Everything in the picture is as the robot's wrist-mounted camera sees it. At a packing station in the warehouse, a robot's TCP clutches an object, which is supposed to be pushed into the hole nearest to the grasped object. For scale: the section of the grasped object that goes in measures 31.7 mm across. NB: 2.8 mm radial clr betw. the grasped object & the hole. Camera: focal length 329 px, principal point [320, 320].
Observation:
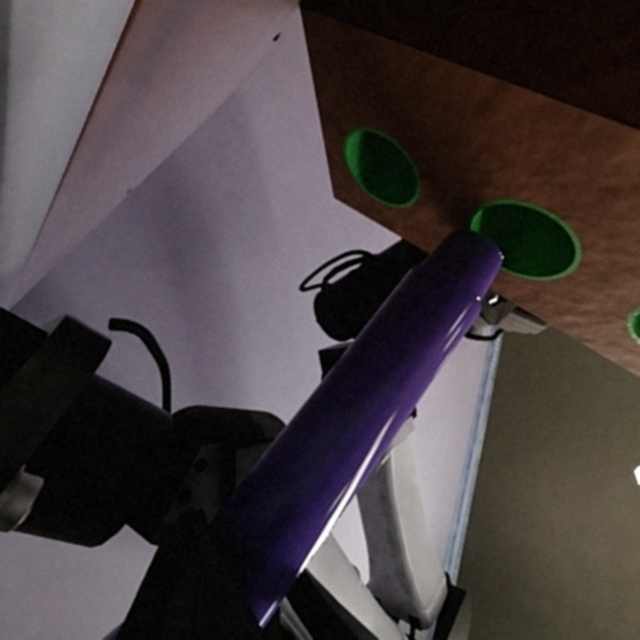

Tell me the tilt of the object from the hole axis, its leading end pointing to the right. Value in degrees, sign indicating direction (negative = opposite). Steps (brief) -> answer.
Leading end at [474, 249]
50 mm back along its center line: [404, 344]
If it were straight, that would be at [401, 343]
The difference has a component of 2.5 px to the right
At about 2.66 px/mm, that's 2.5 / 2.66 = 0.9 mm
Its rear end leans asin(0.9 / 50) = 1° that way, so its leading end points to the left
Answer: -1

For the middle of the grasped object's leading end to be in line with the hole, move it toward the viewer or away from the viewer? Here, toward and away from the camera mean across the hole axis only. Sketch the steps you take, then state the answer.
Leading end at [474, 249], hole at [518, 243]
Gap along the axis ≈ 5.1 mm
Pushed straight in, it lands at [481, 240]
Its miss has a component of 15.9 px away from the viewer
Scale that way ≈ 1.63 px/mm
Offset = 15.9 / 1.63 = 9.8 mm
Answer: Toward

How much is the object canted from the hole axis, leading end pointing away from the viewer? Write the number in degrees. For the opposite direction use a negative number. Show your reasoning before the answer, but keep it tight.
If it were straight, the object would be seen about 57° from end-on
It's seen about 57° from end-on
Its rear end leans 57 - 57 = 0°
Answer: 0
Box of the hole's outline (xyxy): [471, 204, 575, 276]
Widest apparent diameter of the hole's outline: 109 px
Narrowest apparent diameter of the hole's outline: 66 px
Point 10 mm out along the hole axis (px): [503, 262]
